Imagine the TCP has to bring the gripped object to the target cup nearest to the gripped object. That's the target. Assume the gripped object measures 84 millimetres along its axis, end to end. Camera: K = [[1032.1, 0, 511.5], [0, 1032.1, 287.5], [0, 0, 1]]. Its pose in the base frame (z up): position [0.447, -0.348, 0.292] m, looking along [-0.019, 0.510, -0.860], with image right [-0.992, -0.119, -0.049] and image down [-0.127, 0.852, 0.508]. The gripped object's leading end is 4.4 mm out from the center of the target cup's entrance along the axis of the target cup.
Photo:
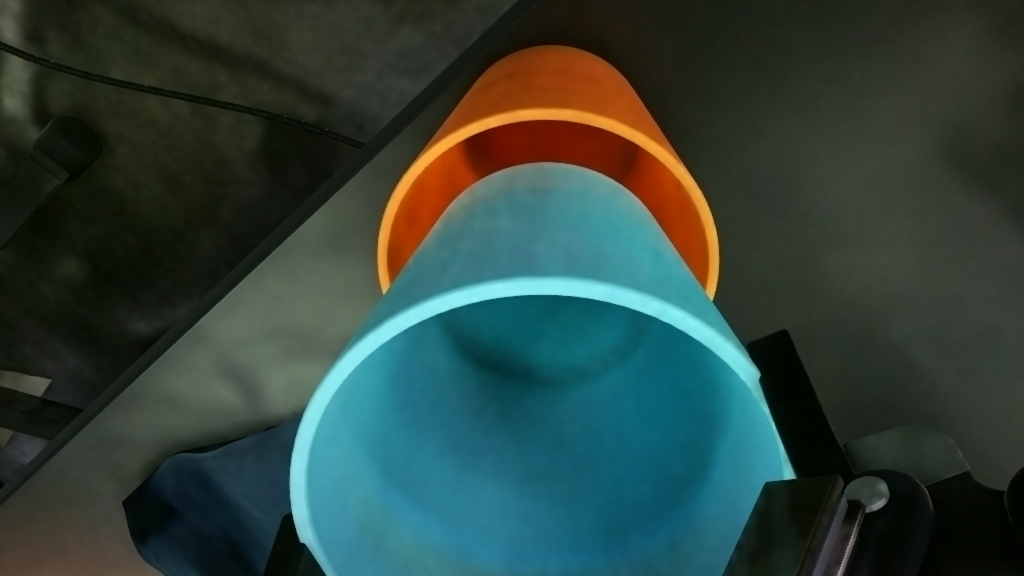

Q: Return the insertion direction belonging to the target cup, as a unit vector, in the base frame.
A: [0.00, 0.00, -1.00]
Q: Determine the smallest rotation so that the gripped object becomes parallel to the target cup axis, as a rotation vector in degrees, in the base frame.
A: [-5, 0, 0]
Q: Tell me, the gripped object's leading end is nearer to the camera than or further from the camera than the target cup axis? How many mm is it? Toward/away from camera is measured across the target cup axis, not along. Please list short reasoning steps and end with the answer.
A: Leading end at [546, 276], target cup at [547, 270]
Gap along the axis ≈ 4.4 mm
Pushed straight in, it lands at [546, 266]
Its miss has a component of 3.7 px nearer to the camera
Scale that way ≈ 3.78 px/mm
Offset = 3.7 / 3.78 = 1.0 mm
=> Nearer, 1.0 mm
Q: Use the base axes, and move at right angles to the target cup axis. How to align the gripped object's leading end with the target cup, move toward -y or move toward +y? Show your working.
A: Move to the right ≈ 0.1 mm, along [-0.99, -0.10, 0.00]
Move further from the camera ≈ 1.0 mm, along [-0.10, 0.99, 0.00]
y: 0.1 × -0.1 + 1.0 × 0.99 = 1.0 mm
=> +y
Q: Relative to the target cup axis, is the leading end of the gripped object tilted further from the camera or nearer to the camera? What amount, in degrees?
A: Further, 5°
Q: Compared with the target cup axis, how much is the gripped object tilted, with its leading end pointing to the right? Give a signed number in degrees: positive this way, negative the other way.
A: -1
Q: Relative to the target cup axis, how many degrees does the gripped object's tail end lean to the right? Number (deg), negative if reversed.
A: 1
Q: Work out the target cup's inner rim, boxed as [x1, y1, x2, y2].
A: [389, 120, 708, 399]
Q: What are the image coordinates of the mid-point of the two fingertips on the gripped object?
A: [545, 437]
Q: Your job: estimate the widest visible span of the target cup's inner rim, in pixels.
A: 320 px
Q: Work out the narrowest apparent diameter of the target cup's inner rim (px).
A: 276 px
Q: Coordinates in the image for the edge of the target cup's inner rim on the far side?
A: [542, 400]
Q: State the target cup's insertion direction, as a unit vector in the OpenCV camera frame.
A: [0.05, -0.51, 0.86]
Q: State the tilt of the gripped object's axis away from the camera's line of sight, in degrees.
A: 25°
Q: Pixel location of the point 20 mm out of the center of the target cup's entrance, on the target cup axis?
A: [545, 316]
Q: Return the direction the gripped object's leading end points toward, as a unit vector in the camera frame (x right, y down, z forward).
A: [0.04, -0.44, 0.90]
